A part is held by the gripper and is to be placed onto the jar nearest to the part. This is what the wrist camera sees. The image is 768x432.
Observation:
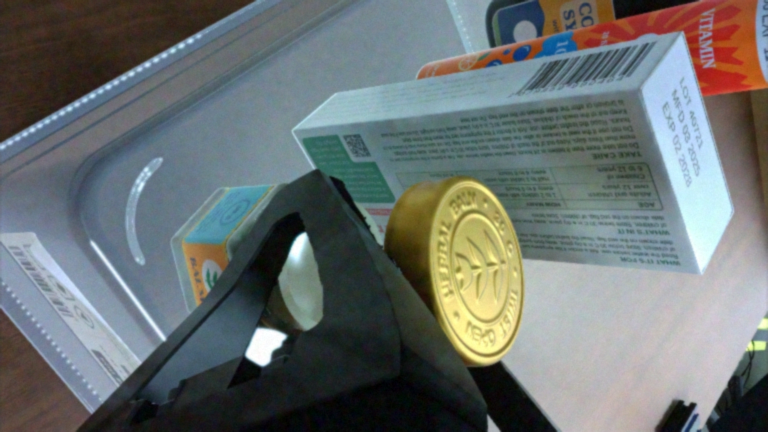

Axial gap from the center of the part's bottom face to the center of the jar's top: 35.6 mm
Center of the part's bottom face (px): x=440, y=273
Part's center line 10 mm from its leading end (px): x=480, y=268
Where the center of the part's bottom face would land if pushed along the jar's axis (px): x=333, y=265
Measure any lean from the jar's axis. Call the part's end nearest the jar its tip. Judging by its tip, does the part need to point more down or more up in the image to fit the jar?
up
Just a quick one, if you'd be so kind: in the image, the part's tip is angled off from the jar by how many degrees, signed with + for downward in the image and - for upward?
+10.1°
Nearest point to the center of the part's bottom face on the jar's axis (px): x=442, y=273
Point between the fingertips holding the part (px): x=378, y=241
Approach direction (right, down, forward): [-0.70, 0.00, 0.71]
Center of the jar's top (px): x=335, y=265
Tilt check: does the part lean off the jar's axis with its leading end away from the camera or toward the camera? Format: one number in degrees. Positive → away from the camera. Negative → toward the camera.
-6.5
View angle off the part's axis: 56.8 degrees
